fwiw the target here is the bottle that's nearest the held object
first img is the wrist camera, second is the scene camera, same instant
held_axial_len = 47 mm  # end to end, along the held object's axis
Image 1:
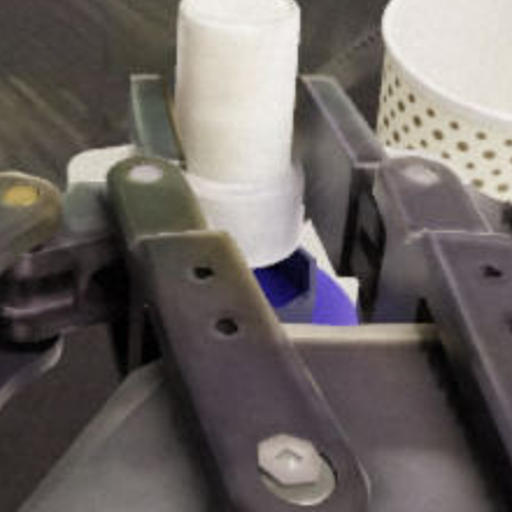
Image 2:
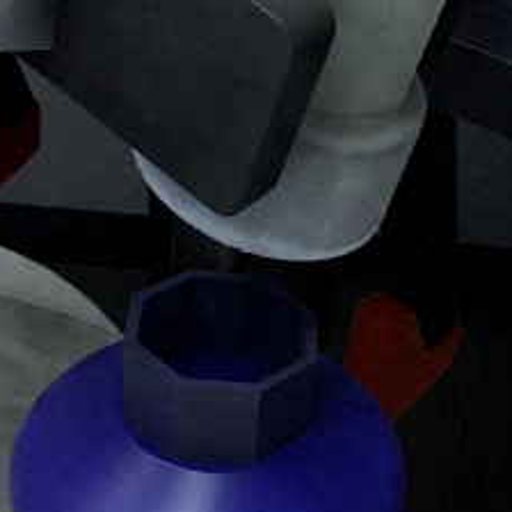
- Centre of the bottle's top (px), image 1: (264,268)
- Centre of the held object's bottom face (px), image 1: (227,225)
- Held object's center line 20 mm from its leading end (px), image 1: (232,137)
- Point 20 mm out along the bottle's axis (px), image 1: (274,202)
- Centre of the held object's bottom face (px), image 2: (263,170)
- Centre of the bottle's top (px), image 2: (223,327)
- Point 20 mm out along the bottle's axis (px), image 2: (232,176)
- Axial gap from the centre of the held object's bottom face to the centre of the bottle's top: 15.9 mm
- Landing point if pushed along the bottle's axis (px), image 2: (253,283)
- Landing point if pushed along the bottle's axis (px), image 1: (221,277)
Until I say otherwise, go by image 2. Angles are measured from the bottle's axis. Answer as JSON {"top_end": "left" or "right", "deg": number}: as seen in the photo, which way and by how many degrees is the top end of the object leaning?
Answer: {"top_end": "right", "deg": 12}
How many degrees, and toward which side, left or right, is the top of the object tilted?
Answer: 12 degrees, right
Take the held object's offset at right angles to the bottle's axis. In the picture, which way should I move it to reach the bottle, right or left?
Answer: left
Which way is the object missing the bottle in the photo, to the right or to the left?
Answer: It's missing it to the right.
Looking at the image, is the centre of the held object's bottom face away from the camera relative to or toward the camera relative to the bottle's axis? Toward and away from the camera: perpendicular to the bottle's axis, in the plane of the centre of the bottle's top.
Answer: Away
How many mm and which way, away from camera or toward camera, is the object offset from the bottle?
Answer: 9.1 mm away from the camera.
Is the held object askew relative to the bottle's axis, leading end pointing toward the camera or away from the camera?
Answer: Away
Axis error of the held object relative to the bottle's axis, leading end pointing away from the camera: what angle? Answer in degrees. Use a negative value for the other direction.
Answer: 8
